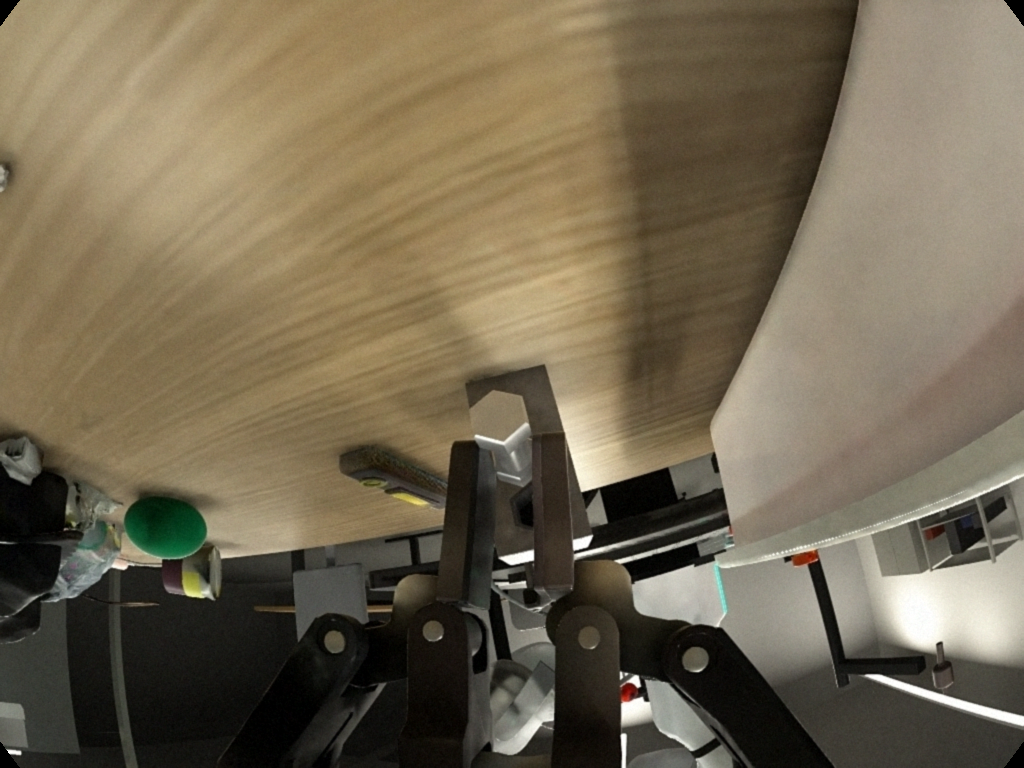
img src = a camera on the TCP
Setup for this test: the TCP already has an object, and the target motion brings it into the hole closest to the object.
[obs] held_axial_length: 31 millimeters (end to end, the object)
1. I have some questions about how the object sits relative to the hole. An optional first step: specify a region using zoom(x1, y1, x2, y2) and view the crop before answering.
zoom(440, 390, 640, 590)
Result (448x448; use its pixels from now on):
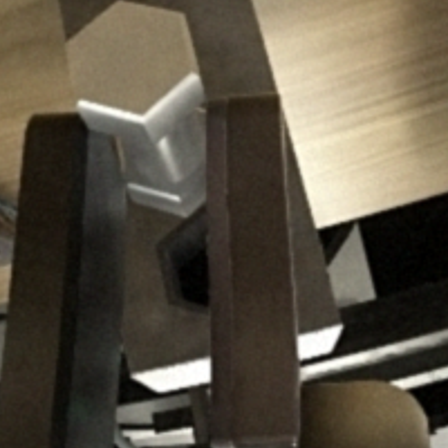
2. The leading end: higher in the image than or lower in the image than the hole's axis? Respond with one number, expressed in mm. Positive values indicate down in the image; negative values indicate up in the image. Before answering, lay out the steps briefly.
Leading end at [176, 166], hole at [215, 262]
Gap along the axis ≈ 34.0 mm
Pushed straight in, it lands at [199, 231]
Its miss has a component of 31.5 px up in the image
Scale that way ≈ 6.27 px/mm
Offset = 31.5 / 6.27 = 5.0 mm
Answer: -5.0
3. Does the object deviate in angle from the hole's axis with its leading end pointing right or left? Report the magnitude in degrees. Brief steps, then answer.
Leading end at [176, 166]
30 mm back along its center line: [131, 62]
If it were straight, that would be at [142, 71]
The difference has a component of 11.2 px left
At about 10.57 px/mm, that's 11.2 / 10.57 = 1.1 mm
Its back end leans asin(1.1 / 30) = 2° that way, so its leading end points right
Answer: right, 2°
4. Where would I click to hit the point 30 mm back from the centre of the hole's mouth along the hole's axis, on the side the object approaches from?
[199, 214]
